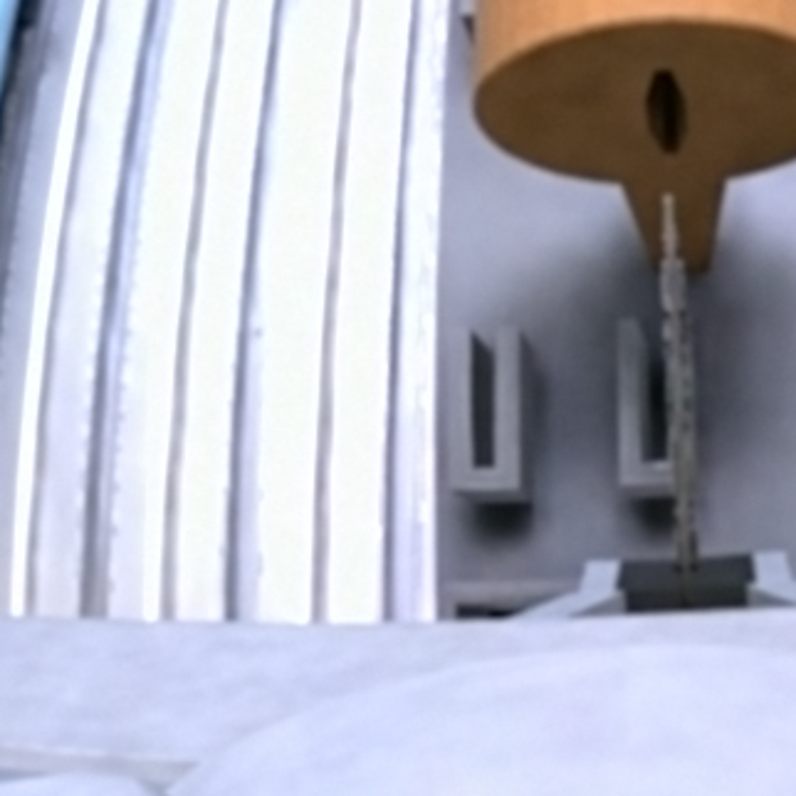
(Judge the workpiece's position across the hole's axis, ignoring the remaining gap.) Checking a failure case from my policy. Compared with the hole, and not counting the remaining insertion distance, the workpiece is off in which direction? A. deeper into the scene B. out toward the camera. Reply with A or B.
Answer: A
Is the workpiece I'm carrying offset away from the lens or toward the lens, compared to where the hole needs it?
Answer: It's offset away from the lens.
